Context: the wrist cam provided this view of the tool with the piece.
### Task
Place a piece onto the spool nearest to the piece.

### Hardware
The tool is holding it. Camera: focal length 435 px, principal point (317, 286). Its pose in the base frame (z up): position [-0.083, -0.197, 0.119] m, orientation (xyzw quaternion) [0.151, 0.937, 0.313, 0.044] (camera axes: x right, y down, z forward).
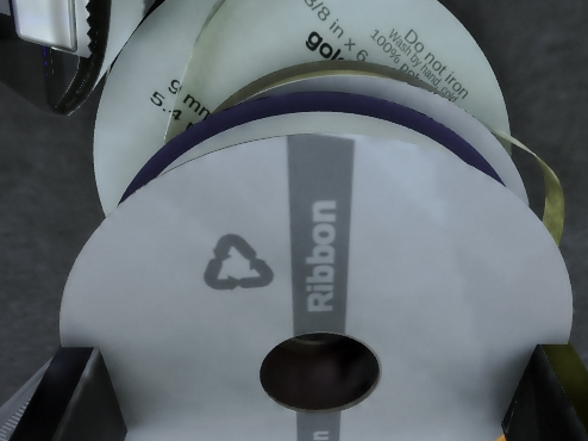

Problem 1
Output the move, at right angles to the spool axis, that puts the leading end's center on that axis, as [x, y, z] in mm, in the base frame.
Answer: [-5.0, 1.3, 0.0]
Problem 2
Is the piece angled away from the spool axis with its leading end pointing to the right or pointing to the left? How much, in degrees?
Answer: 1.4° left
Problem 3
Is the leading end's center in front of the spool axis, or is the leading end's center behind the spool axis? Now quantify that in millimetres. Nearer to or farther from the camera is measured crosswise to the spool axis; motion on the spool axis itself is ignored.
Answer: 0 mm
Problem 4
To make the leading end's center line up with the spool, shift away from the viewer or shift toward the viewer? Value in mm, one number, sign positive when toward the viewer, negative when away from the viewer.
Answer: 0
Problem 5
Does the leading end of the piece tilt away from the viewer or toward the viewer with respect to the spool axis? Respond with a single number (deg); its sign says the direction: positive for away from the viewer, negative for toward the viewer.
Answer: -0.6
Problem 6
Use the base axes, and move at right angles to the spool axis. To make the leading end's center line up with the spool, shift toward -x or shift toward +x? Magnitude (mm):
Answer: 5 mm -x
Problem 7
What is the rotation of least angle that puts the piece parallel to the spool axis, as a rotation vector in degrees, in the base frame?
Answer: [1, 1, 0]
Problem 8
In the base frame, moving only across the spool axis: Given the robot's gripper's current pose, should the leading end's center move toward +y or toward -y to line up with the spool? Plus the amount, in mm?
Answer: 1 mm +y
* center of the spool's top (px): (339, 277)
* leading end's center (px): (317, 304)
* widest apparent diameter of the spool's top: 383 px
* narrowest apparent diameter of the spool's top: 319 px
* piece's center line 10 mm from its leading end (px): (318, 338)
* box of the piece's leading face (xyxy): [107, 93, 521, 424]
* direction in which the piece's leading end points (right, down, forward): [-0.04, -0.61, 0.79]
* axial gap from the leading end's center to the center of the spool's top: 9 mm
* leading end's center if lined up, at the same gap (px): (342, 302)
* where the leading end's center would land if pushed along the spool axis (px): (316, 279)
